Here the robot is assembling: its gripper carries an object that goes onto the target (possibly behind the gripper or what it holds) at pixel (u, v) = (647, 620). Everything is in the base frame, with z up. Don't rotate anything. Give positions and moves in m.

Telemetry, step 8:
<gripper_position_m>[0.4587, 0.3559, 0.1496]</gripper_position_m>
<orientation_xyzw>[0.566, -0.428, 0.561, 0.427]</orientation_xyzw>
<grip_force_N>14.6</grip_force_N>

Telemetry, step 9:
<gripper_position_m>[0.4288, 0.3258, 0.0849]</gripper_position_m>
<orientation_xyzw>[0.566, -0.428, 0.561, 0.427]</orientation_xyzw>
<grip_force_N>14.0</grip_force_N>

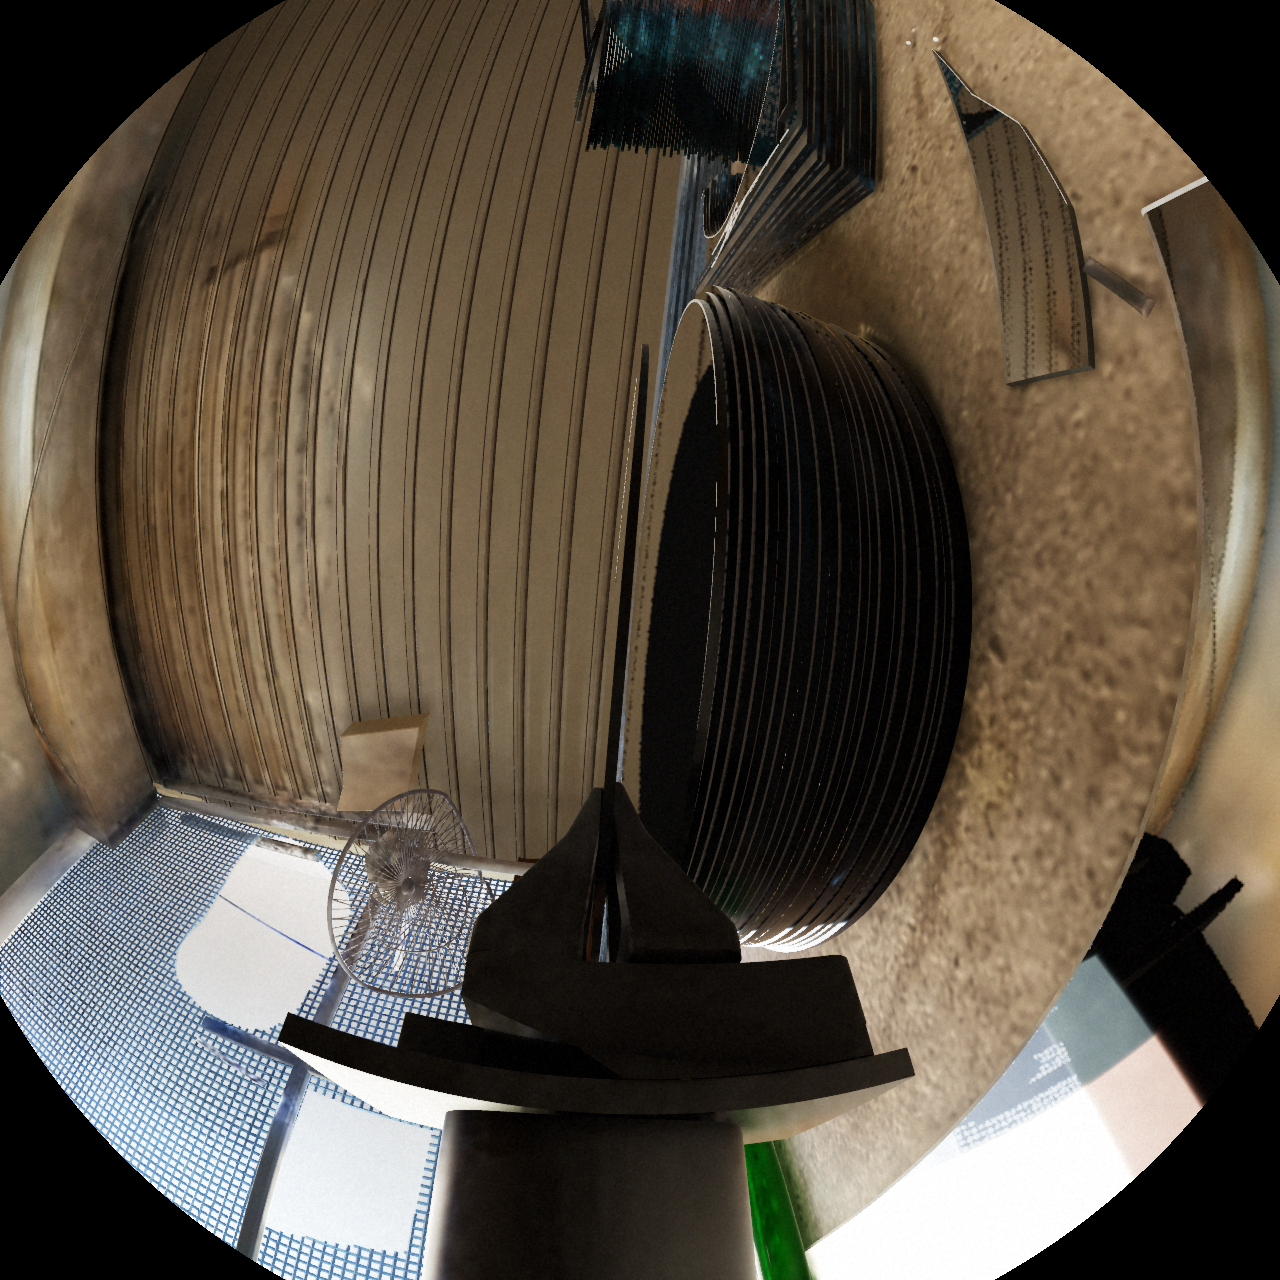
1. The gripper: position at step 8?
[0.4587, 0.3559, 0.1496]
